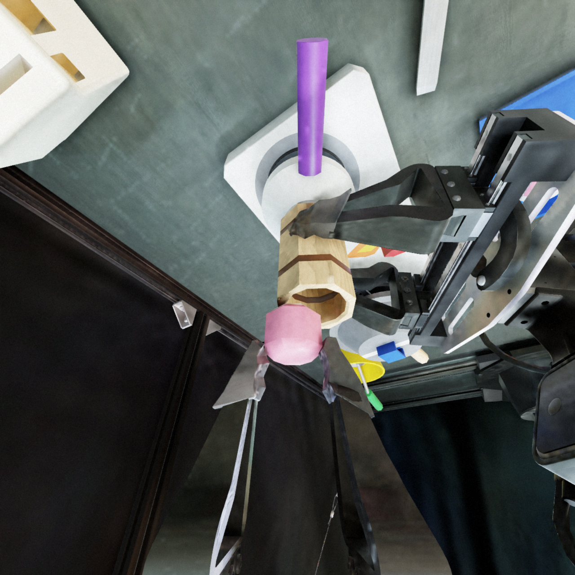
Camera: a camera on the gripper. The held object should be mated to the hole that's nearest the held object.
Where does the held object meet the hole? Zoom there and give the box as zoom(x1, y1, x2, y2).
zoom(220, 220, 390, 390)
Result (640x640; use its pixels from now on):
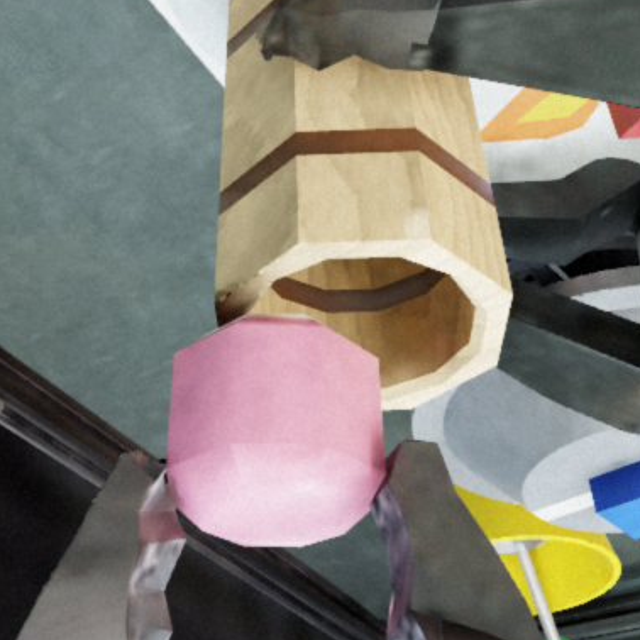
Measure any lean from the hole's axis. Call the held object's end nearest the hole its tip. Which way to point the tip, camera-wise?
Away from the camera.
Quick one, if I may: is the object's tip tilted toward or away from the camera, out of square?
Toward
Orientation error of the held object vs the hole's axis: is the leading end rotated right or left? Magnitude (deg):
1 degree right
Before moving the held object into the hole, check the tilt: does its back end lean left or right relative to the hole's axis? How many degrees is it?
1 degree left
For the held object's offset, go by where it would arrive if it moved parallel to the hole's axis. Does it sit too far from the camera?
No.
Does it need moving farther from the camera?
Yes.
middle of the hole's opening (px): (360, 336)
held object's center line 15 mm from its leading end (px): (274, 447)
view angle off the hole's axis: 54 degrees
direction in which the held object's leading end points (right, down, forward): [0.02, -0.82, 0.58]
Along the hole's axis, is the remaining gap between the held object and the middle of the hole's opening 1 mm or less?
no
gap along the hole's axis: 6 mm
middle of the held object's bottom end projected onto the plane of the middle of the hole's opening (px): (274, 311)
